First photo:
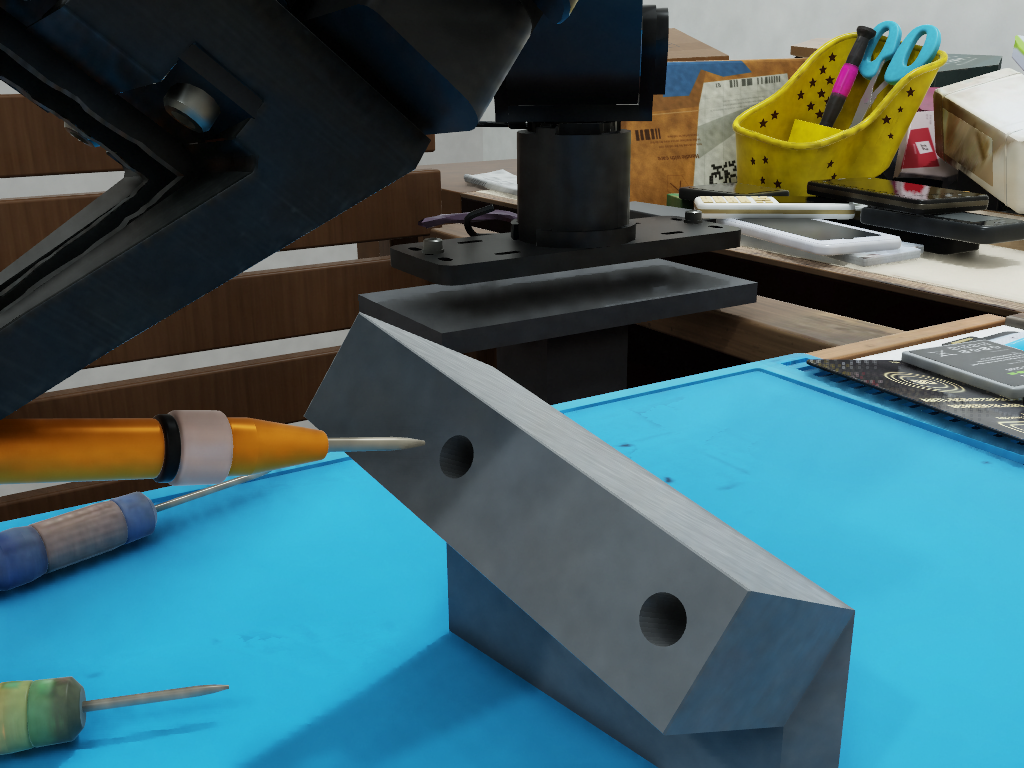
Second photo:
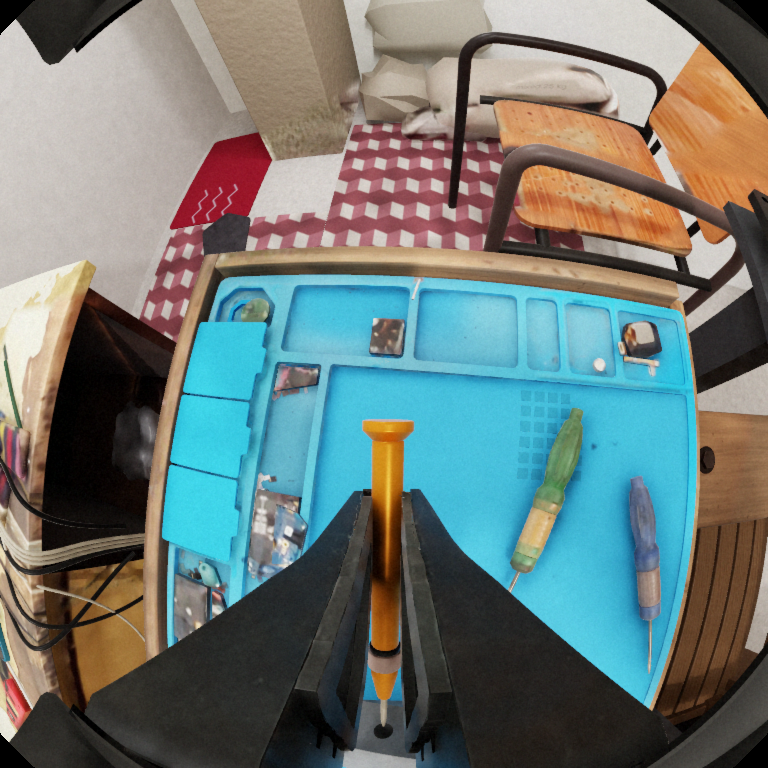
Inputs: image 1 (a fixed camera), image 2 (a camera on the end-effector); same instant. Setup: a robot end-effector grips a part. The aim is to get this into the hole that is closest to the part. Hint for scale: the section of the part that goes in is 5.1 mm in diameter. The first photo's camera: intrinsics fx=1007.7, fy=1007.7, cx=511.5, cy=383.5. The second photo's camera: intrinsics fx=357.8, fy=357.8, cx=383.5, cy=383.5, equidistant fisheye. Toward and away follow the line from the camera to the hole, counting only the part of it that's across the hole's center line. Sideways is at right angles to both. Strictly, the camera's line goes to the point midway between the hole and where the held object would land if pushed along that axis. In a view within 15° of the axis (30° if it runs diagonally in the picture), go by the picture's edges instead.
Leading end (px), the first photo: [423, 443]
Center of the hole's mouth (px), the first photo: [456, 456]
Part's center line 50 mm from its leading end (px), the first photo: [102, 449]
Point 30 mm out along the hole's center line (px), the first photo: [323, 419]
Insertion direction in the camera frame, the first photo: [0.59, 0.23, 0.77]
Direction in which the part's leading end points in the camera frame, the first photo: [0.79, 0.02, 0.61]
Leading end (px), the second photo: [383, 725]
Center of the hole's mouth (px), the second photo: [383, 730]
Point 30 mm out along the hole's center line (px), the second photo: [362, 698]
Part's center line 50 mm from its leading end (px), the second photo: [385, 626]
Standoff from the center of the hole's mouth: 6.8 mm
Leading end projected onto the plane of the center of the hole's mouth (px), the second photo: [387, 732]
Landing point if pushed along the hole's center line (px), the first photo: [450, 450]
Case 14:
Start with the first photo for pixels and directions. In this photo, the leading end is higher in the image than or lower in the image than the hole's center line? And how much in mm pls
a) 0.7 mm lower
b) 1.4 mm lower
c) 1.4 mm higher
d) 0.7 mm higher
d
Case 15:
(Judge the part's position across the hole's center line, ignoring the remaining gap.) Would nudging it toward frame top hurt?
Yes
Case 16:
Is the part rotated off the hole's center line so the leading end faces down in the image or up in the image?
Up
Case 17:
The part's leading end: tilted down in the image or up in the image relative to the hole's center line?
Up
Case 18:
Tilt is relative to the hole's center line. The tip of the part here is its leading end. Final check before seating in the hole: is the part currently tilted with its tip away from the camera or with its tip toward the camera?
It is tilted with its tip 14° toward the camera.
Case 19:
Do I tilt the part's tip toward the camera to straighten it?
No.
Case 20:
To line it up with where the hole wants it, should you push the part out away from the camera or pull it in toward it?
Pull in
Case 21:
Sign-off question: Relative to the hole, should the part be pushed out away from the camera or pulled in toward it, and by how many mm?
In toward the camera, 1.6 mm
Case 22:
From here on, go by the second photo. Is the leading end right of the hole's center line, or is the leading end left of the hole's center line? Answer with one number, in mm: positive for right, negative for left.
1.1
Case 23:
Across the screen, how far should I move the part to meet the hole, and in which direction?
1.1 mm to the left
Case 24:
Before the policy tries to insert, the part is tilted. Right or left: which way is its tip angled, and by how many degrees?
Left, 18 degrees
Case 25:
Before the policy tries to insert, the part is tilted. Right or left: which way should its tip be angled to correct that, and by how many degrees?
Right, 18 degrees
